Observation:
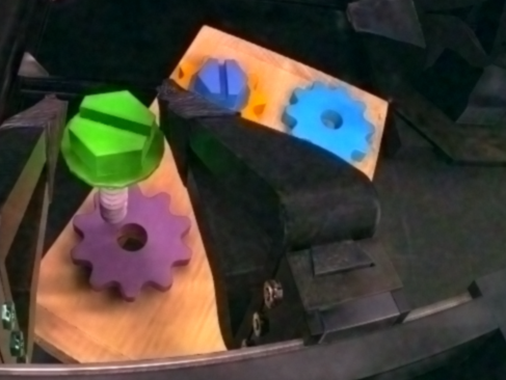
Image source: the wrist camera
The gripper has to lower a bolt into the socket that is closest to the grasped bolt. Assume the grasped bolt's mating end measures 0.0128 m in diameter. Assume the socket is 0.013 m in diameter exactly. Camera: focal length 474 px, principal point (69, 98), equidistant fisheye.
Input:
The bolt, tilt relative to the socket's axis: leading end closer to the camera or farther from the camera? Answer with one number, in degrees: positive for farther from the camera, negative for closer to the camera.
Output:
-2
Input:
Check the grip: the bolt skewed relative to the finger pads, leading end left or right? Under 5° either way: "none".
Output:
none
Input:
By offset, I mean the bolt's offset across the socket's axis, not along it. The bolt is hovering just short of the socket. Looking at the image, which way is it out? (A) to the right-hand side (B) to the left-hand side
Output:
B
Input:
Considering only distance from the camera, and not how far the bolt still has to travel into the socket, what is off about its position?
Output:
It is too far from the camera
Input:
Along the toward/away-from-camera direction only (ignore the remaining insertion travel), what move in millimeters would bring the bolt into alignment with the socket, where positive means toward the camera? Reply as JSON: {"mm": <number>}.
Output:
{"mm": 4.6}
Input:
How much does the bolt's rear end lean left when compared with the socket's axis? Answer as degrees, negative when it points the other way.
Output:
0
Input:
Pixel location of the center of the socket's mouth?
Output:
(131, 236)
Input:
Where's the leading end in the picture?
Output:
(113, 212)
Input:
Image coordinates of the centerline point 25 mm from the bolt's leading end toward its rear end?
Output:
(113, 181)
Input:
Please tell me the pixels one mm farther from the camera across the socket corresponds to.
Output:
2.1
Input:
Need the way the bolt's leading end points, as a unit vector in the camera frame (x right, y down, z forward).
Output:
[0.08, 0.65, 0.75]
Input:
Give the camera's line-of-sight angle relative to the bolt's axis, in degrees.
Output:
27
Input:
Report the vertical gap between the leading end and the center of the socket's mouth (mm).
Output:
14.8
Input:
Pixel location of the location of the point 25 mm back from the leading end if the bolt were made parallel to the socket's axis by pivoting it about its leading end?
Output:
(113, 183)
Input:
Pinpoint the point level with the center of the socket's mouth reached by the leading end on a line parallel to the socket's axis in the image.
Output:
(113, 226)
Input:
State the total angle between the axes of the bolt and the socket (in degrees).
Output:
2
